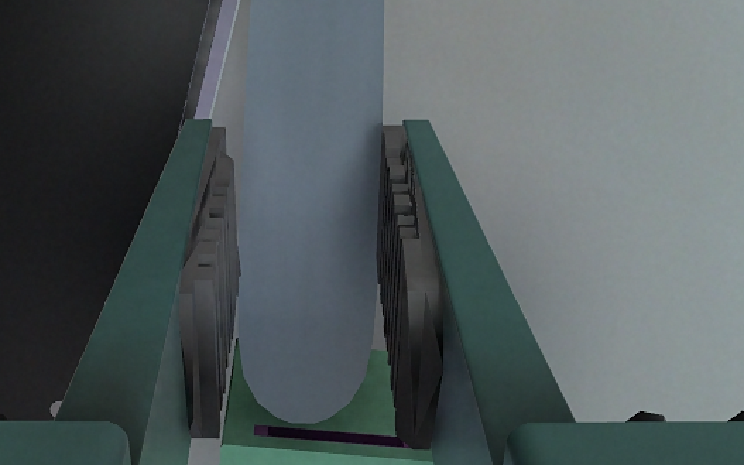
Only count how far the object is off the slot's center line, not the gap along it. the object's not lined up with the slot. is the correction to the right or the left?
to the right
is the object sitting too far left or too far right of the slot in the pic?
too far left
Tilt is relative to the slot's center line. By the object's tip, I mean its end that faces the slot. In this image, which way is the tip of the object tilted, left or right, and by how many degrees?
Right, 4 degrees
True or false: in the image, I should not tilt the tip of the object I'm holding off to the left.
False
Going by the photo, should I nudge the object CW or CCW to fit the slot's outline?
Nudge it 2° CW.
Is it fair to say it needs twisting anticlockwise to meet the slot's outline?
No
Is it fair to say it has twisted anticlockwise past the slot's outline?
Yes
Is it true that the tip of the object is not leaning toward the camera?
No
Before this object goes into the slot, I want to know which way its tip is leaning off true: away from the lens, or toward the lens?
Toward the lens
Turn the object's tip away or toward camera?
away
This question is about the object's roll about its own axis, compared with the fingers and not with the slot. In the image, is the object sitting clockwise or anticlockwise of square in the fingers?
anticlockwise
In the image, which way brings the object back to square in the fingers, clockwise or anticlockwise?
clockwise
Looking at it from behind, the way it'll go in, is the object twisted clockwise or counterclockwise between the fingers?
counterclockwise
